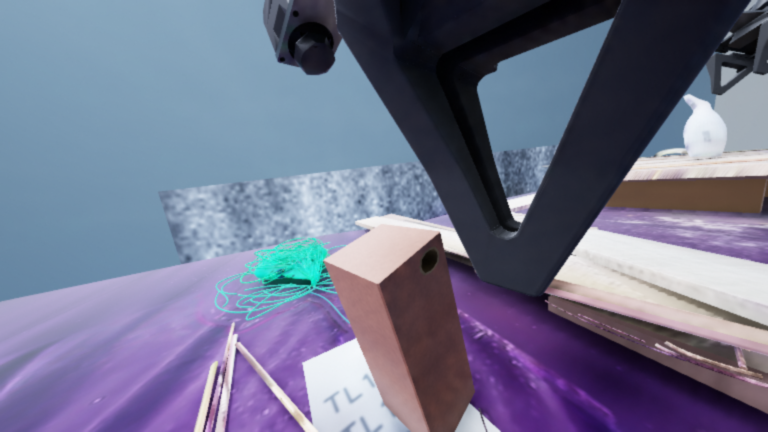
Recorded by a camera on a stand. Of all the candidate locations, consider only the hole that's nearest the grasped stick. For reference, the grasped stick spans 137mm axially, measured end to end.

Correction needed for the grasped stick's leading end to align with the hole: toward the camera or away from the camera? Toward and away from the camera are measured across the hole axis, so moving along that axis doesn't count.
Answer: away
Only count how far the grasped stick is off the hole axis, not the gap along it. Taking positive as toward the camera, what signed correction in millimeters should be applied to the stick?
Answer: -1.3 mm
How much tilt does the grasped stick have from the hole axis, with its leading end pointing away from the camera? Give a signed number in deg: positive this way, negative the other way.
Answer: -3
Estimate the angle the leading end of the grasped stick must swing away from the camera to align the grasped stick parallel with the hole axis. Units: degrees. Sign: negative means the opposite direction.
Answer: 3
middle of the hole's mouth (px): (429,260)
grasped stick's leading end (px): (478,266)
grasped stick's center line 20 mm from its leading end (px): (564,289)
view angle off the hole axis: 55°
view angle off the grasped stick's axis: 69°
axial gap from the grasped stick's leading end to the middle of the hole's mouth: 17.9 mm
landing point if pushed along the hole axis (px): (428,255)
